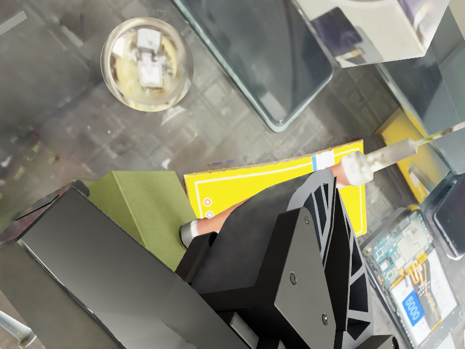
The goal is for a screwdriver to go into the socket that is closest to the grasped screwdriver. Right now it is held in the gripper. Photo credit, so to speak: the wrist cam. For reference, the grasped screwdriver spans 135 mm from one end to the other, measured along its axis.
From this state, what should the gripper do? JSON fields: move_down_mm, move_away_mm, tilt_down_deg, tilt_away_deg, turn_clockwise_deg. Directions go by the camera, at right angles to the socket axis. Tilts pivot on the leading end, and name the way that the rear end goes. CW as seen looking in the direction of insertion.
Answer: {"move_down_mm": 0.5, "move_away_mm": 3.3, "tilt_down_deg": -6, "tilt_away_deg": 5, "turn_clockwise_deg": 0}
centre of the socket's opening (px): [188, 238]
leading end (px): [186, 238]
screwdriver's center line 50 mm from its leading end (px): [269, 205]
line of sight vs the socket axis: 60°
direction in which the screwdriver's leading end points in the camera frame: [-0.82, 0.39, 0.42]
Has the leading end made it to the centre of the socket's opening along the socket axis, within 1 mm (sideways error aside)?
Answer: yes
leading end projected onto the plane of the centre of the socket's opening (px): [185, 239]
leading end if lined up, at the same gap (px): [189, 238]
